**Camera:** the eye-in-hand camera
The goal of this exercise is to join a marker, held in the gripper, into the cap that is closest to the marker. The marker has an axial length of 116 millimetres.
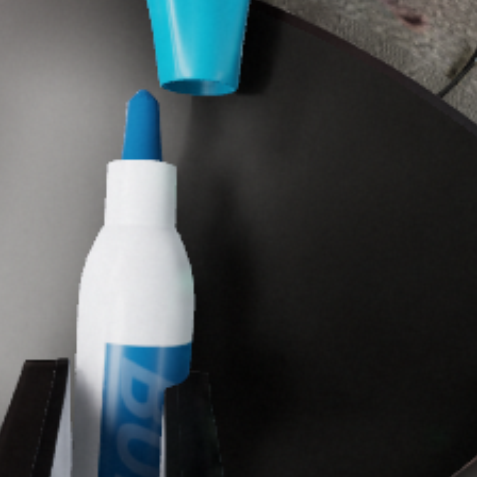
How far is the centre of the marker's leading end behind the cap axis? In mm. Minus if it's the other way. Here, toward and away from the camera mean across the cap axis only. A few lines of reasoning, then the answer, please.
Leading end at x=143, y=91, cap at x=198, y=87
Gap along the axis ≈ 2.0 mm
Pushed straight in, it lands at x=143, y=79
Its miss has a component of 6.4 px toward the viewer
Scale that way ≈ 1.39 px/mm
Offset = 6.4 / 1.39 = 4.6 mm
Final answer: -4.6

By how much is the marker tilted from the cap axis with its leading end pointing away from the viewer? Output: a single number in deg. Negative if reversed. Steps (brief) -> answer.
Leading end at x=143, y=91
50 mm back along its center line: x=129, y=413
If it were straight, that would be at x=134, y=400
The difference has a component of 16.3 px toward the viewer
At about 2.58 px/mm, that's 16.3 / 2.58 = 6.3 mm
Its tail end leans asin(6.3 / 50) = 7° that way, so its leading end points away from the viewer
Final answer: +7
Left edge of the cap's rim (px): x=163, y=86
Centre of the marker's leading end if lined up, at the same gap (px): x=198, y=99
